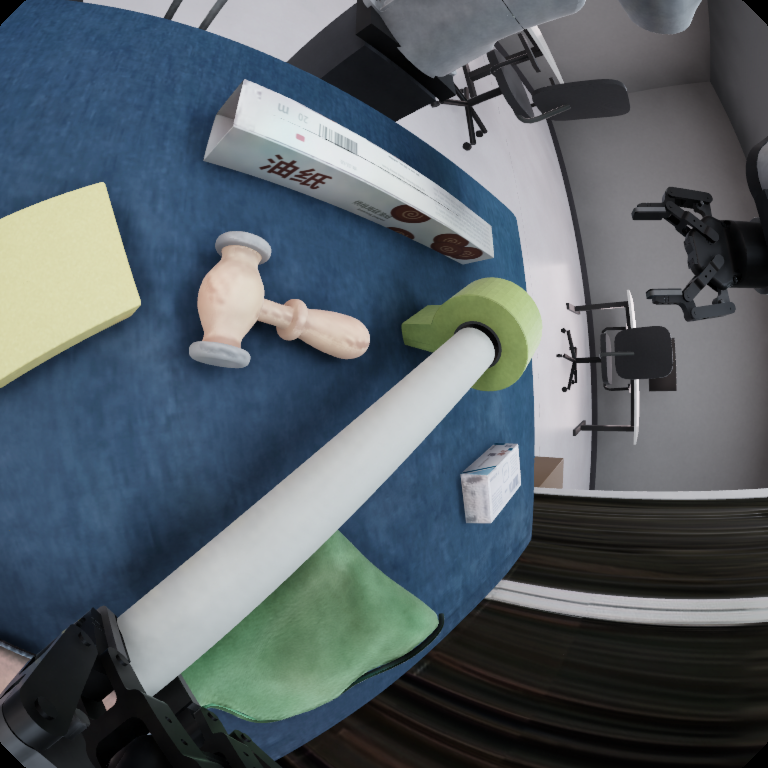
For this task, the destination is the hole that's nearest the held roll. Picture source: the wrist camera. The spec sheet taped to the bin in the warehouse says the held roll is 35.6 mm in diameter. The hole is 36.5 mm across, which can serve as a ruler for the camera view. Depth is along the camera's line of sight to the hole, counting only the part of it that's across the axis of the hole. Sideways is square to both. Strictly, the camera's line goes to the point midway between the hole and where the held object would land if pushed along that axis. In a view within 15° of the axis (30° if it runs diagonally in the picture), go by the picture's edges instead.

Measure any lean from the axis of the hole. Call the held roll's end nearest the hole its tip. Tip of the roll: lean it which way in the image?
Left
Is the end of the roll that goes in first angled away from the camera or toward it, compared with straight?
toward
